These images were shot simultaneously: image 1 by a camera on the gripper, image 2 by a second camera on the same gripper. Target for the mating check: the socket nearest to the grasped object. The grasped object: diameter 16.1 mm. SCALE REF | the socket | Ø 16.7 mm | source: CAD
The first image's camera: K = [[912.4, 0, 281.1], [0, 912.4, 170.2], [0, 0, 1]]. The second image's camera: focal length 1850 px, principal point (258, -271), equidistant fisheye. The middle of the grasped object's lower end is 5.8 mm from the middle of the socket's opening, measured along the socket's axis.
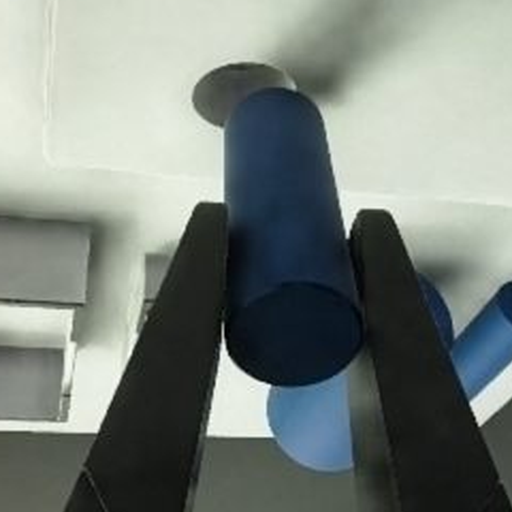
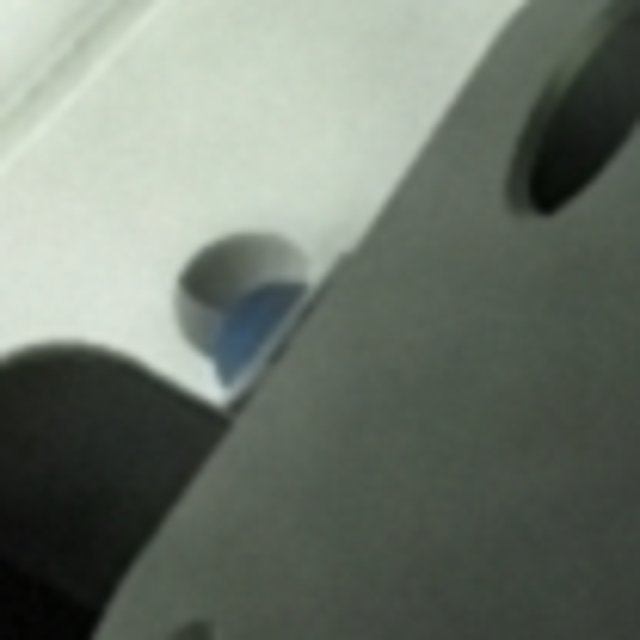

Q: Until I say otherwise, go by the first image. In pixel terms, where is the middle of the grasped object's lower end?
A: (274, 130)
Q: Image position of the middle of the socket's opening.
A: (244, 98)
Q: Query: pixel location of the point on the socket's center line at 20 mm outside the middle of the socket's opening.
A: (249, 200)
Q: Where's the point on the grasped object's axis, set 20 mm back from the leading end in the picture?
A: (281, 199)
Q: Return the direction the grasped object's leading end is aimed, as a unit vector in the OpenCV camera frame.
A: [-0.05, -0.52, 0.85]
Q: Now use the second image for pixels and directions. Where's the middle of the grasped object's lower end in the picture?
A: (285, 353)
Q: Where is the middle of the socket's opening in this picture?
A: (251, 302)
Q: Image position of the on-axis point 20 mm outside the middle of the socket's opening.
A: (268, 388)
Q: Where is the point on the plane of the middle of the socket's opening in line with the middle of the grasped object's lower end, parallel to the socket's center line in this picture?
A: (280, 328)
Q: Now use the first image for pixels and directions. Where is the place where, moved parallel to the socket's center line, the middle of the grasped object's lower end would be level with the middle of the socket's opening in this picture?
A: (272, 103)
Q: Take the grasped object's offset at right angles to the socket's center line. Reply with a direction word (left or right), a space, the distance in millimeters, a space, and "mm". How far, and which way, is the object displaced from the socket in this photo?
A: right 4 mm
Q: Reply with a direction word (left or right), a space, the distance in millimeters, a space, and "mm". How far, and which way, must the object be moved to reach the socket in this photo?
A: left 4 mm
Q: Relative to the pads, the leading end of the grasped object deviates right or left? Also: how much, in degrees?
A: 2 degrees left
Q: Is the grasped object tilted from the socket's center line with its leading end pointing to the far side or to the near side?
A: far side
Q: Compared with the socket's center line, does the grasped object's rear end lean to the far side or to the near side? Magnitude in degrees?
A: 23 degrees to the near side
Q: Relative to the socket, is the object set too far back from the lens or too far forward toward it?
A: Too far back from the lens, 2 mm.
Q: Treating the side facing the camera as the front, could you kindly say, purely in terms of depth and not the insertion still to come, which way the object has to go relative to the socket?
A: Toward the front
